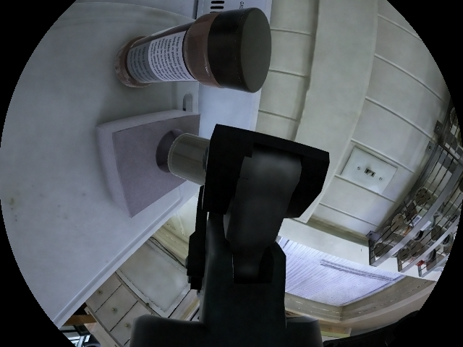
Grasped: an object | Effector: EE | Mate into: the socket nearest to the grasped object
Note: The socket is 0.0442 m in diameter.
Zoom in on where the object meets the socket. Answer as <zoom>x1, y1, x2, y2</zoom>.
<zoom>140, 90, 240, 190</zoom>
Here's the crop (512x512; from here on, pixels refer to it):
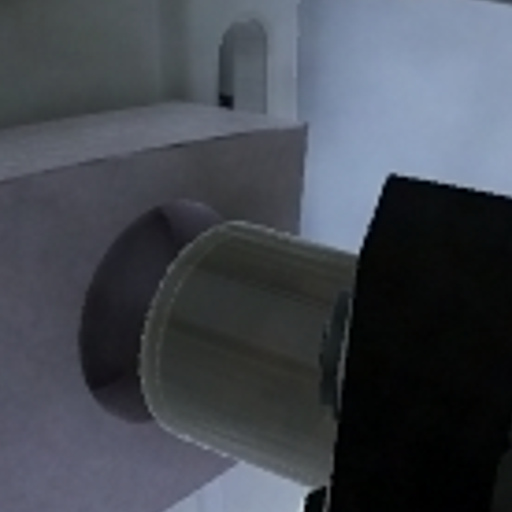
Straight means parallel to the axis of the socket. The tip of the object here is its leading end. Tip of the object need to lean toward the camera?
No
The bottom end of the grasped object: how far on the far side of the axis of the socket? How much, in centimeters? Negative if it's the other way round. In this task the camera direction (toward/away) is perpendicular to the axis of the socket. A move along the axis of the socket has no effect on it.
0.5
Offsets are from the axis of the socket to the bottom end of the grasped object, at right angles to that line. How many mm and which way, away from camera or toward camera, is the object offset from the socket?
5 mm away from the camera.
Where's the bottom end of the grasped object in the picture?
[197, 324]
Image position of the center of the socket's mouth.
[167, 314]
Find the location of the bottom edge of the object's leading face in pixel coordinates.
[164, 420]
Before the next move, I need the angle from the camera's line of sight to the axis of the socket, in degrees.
49°
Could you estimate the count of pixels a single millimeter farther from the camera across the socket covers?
3.4
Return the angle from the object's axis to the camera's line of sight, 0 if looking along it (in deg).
60°
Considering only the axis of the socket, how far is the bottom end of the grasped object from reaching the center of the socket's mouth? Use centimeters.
0.4 cm
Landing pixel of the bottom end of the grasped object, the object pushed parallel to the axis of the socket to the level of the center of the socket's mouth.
[184, 319]
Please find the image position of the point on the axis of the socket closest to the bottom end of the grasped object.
[180, 318]
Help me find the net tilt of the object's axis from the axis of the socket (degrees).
9°
